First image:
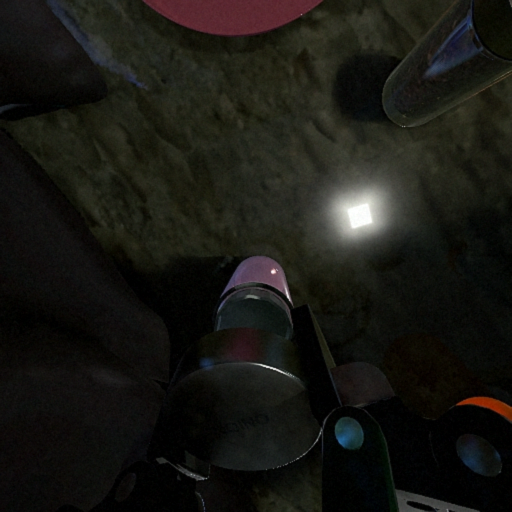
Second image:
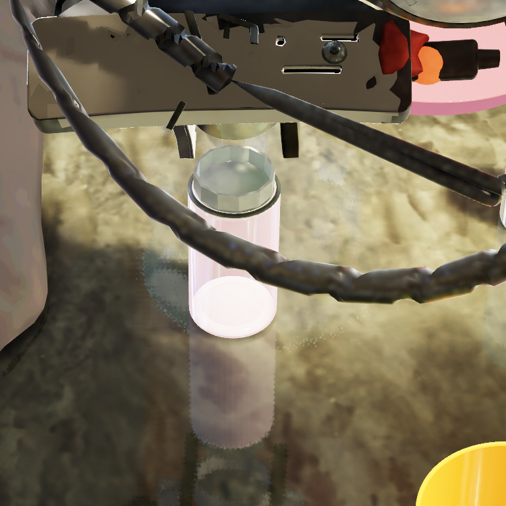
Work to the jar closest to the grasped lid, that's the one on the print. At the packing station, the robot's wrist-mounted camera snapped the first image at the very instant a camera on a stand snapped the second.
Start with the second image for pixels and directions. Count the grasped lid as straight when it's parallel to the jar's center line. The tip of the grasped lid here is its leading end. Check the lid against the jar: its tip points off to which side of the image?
Right
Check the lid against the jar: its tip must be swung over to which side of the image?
Left
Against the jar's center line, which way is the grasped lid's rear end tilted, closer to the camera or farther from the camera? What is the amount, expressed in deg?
closer, 10.2 deg
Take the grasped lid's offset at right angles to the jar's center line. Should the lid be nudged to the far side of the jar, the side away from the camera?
No
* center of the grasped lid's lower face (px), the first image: (245, 383)
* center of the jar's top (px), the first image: (252, 333)
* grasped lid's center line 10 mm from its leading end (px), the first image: (242, 414)
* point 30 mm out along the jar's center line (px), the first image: (246, 375)
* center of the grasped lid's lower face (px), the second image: (237, 104)
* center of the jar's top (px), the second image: (234, 170)
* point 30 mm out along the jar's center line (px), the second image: (234, 118)
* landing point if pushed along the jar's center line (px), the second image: (237, 167)
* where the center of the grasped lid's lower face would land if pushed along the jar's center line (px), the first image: (253, 328)
